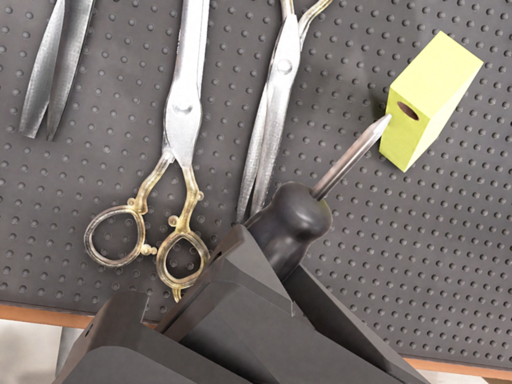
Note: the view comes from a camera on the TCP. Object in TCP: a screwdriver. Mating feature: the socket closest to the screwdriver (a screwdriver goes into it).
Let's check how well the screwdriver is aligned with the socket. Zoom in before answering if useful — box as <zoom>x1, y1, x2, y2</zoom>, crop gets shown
<zoom>270, 50, 420, 200</zoom>
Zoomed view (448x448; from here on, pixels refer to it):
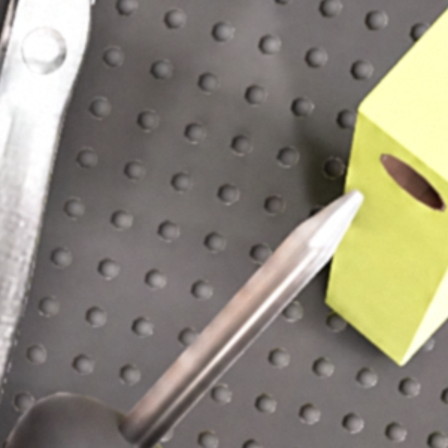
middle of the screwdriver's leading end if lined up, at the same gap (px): (378, 220)
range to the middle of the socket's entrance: 17.3 cm
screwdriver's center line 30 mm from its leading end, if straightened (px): (166, 401)
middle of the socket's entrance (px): (412, 182)
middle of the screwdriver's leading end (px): (359, 192)
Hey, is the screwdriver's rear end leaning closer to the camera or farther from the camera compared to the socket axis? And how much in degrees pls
farther, 20°
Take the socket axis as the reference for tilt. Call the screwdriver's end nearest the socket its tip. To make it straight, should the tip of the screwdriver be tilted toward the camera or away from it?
The tip should be tilted 20° away from the camera.
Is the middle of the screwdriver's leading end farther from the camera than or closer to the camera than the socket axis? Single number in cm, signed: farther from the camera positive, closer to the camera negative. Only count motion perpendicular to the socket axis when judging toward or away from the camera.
-0.4
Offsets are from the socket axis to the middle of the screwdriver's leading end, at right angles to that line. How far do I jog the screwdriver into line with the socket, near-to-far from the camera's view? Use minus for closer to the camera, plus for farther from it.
+4 mm
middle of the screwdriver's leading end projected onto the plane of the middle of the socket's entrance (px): (394, 153)
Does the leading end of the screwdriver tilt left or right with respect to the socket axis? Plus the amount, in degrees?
0°
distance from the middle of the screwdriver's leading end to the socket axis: 0.5 cm
